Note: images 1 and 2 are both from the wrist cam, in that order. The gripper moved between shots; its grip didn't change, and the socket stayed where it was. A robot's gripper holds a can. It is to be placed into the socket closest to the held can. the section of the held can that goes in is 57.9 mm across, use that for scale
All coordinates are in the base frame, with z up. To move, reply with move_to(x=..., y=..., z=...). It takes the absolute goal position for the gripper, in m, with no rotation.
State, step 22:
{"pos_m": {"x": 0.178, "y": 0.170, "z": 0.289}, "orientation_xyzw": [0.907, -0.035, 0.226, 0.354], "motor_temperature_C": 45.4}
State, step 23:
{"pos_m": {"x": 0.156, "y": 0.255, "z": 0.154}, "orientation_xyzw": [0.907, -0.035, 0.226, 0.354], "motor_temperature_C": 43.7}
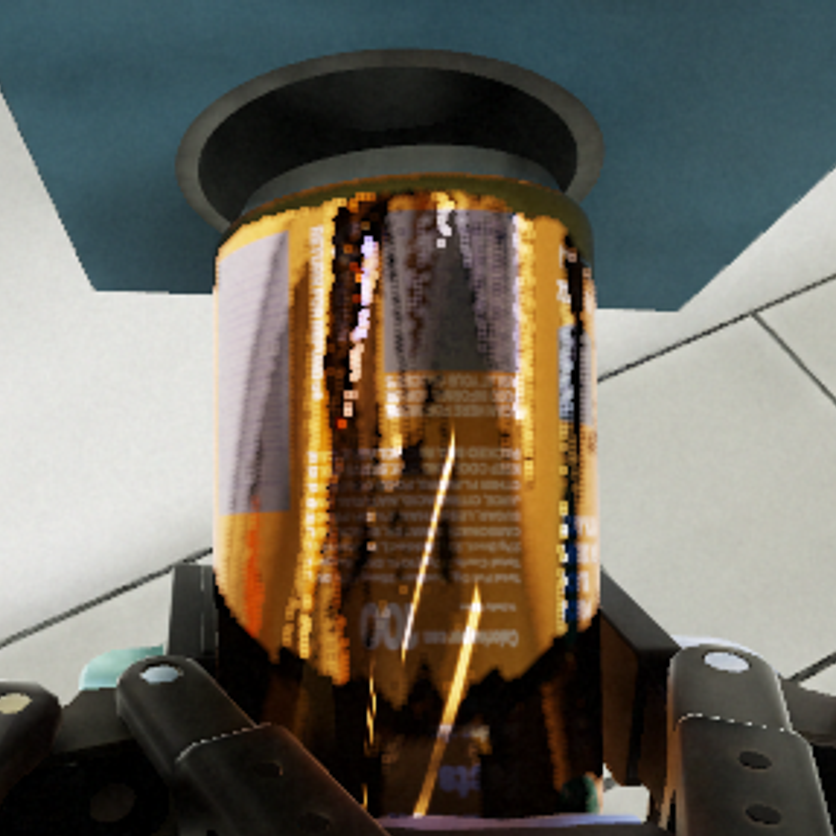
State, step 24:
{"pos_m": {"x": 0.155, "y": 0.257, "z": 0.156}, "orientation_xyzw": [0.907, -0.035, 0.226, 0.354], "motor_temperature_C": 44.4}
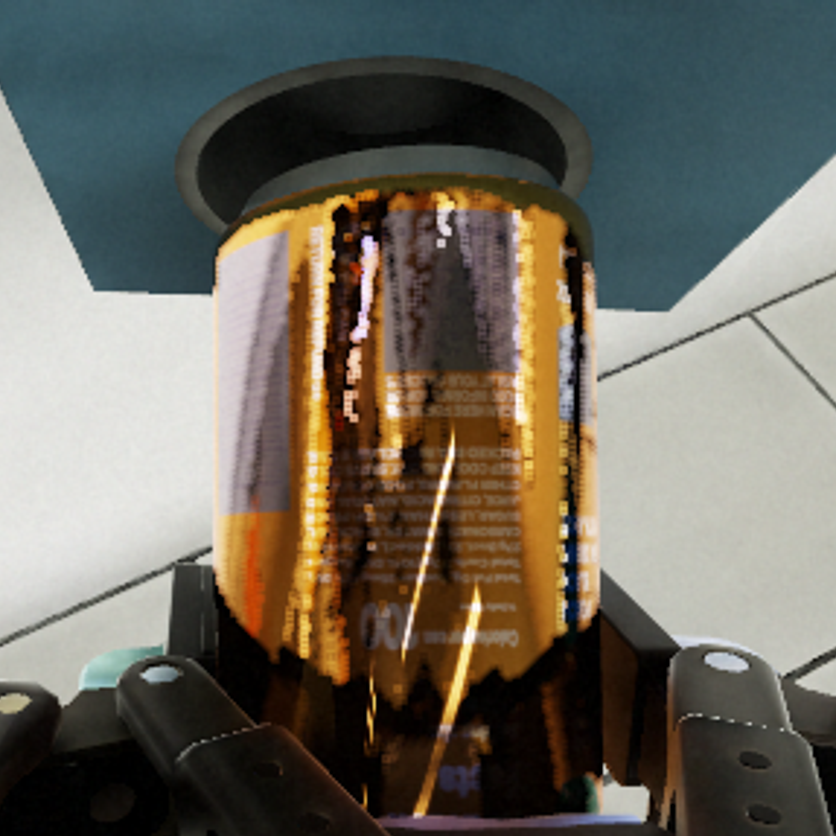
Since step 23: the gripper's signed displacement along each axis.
{"x": -0.001, "y": 0.002, "z": 0.002}
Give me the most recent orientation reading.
[0.907, -0.035, 0.226, 0.354]
